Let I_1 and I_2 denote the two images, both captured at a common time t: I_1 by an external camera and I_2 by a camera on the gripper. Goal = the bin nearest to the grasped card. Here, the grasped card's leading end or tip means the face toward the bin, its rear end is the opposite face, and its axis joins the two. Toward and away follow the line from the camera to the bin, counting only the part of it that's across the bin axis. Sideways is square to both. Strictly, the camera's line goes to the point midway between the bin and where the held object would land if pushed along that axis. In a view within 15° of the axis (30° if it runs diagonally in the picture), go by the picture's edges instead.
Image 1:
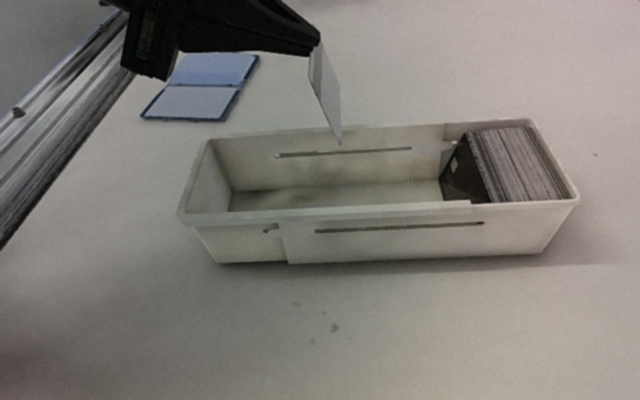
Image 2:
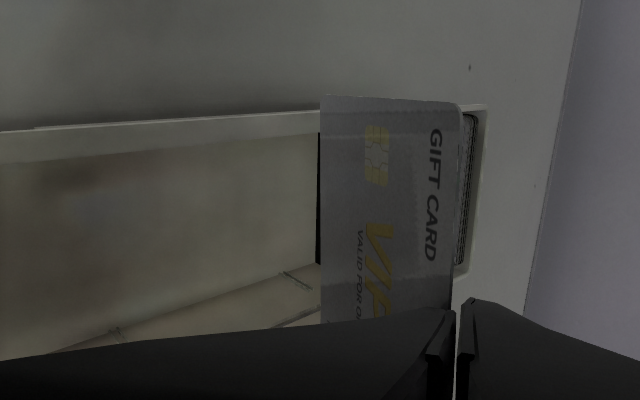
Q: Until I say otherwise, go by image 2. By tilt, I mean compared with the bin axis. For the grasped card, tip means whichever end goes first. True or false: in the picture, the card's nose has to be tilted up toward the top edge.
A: False
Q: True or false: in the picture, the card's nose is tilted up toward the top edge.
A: True
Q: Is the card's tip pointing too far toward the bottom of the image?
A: No
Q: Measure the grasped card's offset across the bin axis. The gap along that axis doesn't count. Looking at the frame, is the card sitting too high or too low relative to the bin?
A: Too high
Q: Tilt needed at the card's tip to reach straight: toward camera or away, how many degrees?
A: Toward, 16°
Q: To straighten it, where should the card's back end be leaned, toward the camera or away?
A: It should be leaned away from the camera.
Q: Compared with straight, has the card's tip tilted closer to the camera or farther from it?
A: Farther from the camera.
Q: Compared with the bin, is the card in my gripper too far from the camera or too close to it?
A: It's too close to the camera.
